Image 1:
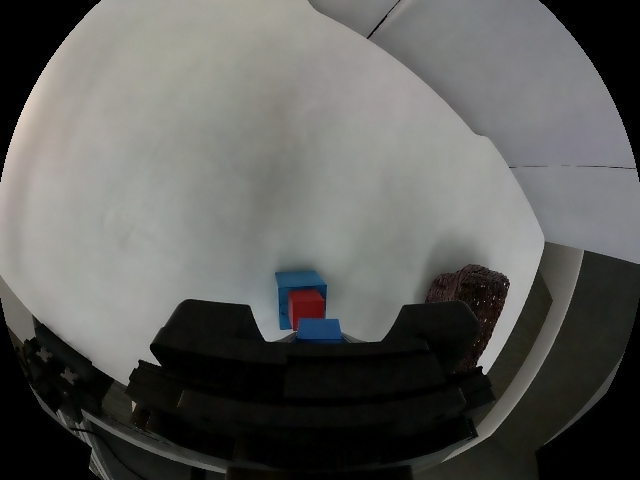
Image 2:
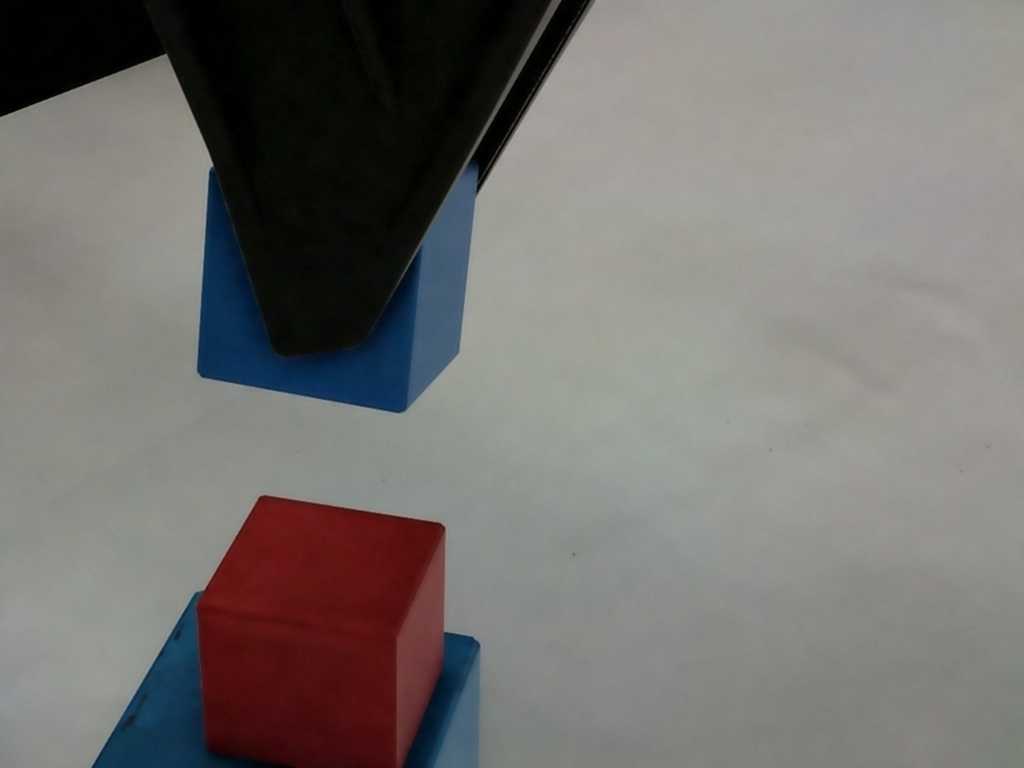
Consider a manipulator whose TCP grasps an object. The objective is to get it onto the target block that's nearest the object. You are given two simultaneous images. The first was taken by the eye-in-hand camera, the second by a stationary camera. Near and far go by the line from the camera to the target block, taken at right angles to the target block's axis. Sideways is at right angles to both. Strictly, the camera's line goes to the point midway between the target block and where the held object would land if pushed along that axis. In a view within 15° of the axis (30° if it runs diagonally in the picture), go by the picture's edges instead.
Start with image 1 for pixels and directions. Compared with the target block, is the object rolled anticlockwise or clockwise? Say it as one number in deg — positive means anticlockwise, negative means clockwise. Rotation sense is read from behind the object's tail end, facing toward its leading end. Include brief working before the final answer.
Across its leading end, its midline runs from [298, 333] to [337, 334]
Matched to the target block, that would run from [298, 334] to [337, 334]
So it's rolled about 1° clockwise
Answer: -1
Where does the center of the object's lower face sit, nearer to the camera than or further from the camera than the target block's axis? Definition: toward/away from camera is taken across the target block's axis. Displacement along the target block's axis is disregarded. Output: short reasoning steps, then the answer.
Image 1: leading end at [318, 334], target block at [308, 316]
Image 2: leading end at [332, 366], target block at [324, 561]
Let g be the gap along the axis, d the offset away from image 1's camera, and s the offset to the right in image 1
s ≈ 0.5 mm
In image 1 it looks 15.9 mm out along the axis: 0.52 g + 0.85 d = 15.9
In image 2 it looks 26.7 mm out along the axis: 0.8 g - 0.04 d - 0.6 s = 26.7
Solving: g = 33.7 mm, d = -1.9 mm
Answer: nearer
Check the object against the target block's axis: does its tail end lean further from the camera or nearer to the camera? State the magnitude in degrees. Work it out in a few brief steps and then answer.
Leading end at [318, 334]
10 mm back along its center line: [318, 341]
If it were straight, that would be at [321, 341]
The difference has a component of 1.3 px nearer to the camera
At about 1.06 px/mm, that's 1.3 / 1.06 = 1.2 mm
Its tail end leans asin(1.2 / 10) = 7° that way, so its leading end points further from the camera
Answer: nearer, 7°
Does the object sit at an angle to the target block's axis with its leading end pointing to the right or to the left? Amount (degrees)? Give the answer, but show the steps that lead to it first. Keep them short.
Leading end at [318, 334]
10 mm back along its center line: [318, 341]
If it were straight, that would be at [321, 341]
The difference has a component of 3.1 px to the left
At about 1.38 px/mm, that's 3.1 / 1.38 = 2.2 mm
Its tail end leans asin(2.2 / 10) = 13° that way, so its leading end points to the right
Answer: right, 13°
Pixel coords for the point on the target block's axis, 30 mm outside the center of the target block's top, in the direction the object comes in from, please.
[317, 334]
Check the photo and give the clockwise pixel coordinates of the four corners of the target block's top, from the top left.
[292, 302], [324, 300], [323, 328], [293, 331]
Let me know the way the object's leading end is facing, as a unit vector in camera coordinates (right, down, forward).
[-0.01, -0.13, 0.99]
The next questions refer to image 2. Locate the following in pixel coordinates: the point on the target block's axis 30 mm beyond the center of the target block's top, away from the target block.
[318, 388]
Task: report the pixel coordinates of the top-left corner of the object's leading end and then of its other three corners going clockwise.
[193, 378], [268, 322], [460, 355], [404, 416]
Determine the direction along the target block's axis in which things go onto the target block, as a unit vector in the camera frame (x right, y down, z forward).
[-0.03, 0.85, 0.53]
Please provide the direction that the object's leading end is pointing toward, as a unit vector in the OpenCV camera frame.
[-0.11, 0.94, 0.31]
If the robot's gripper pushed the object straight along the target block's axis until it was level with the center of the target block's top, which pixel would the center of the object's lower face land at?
[337, 562]
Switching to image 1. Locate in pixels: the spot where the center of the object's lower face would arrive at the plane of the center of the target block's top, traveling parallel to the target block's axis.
[308, 314]
